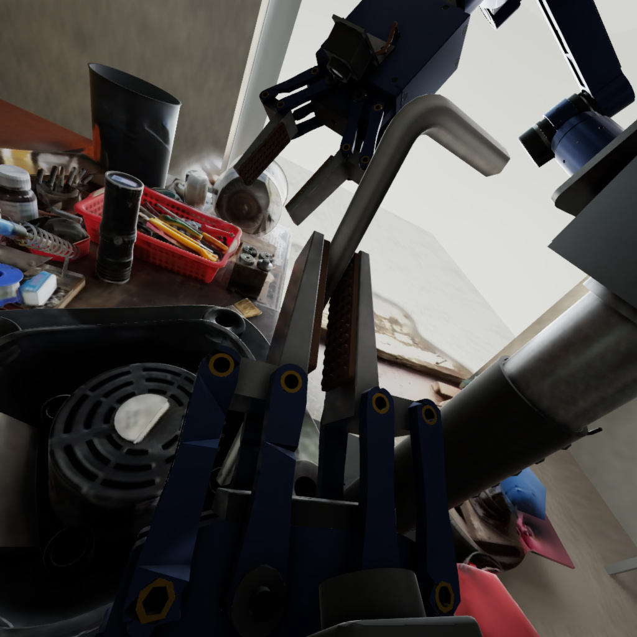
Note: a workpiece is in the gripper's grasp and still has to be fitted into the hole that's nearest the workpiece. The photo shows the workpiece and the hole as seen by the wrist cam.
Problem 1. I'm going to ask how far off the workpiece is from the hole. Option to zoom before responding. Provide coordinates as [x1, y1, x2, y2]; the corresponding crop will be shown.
[170, 400, 270, 500]
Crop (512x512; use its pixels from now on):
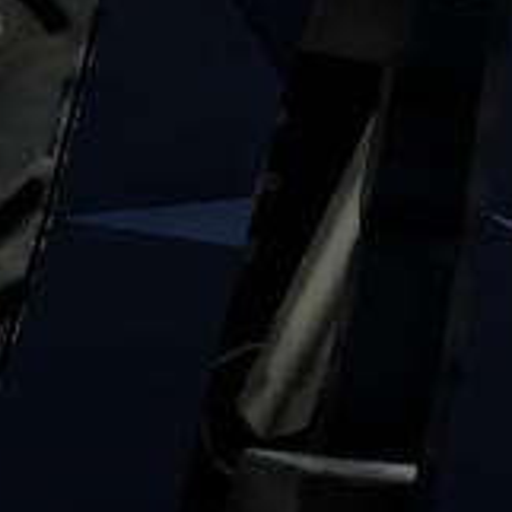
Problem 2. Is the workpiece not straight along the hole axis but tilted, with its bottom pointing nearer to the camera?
Yes
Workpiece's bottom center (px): (270, 411)
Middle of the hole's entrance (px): (263, 417)
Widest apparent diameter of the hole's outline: 123 px
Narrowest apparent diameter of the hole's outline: 112 px
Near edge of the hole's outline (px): (231, 472)
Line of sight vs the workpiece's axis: 29°
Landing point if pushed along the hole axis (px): (265, 420)
